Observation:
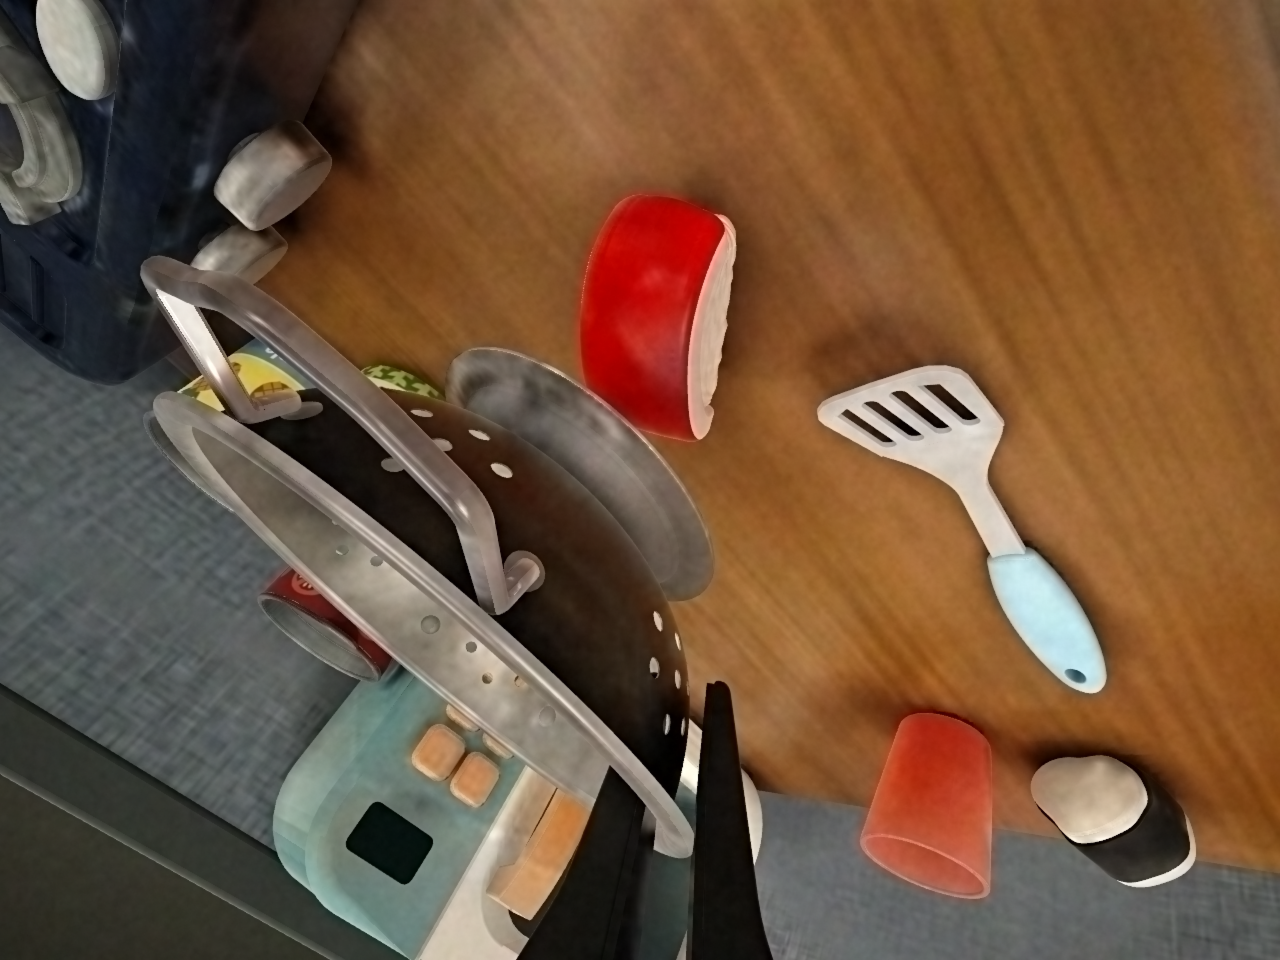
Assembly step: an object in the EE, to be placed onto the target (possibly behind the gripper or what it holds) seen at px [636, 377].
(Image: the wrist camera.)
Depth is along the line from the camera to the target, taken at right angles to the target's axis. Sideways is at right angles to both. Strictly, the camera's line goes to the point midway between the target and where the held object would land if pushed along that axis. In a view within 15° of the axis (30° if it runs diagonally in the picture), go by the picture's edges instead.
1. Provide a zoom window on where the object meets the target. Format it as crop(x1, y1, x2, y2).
crop(300, 220, 810, 730)
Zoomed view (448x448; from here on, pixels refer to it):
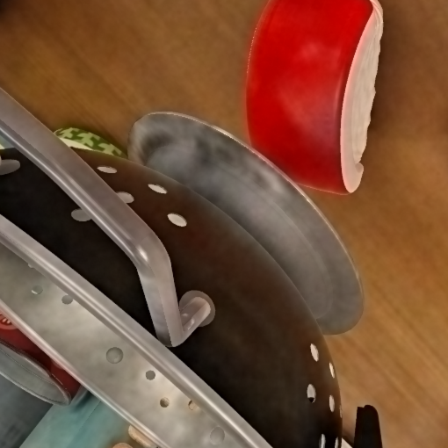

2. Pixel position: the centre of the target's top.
(295,138)

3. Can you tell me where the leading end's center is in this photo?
(240,232)

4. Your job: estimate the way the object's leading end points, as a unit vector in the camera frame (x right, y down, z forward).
[0.57, -0.68, 0.47]

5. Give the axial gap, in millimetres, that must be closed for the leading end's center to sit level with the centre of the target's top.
34 mm

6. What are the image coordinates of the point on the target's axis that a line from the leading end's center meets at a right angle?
(226,232)

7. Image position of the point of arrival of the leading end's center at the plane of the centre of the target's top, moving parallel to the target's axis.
(308,136)

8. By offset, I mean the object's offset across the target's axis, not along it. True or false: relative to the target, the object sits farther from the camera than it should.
False

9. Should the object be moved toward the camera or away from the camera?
away from the camera

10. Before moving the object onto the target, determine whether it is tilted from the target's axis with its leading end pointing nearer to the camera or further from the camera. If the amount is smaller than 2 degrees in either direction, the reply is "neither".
Nearer

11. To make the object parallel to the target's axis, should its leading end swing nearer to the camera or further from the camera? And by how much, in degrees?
Further, 9 degrees

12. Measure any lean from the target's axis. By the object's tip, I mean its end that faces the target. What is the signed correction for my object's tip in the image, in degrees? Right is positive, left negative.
-6°

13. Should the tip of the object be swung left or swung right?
It should be swung left.

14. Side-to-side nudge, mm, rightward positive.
-2 mm

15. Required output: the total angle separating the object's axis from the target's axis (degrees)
11 degrees
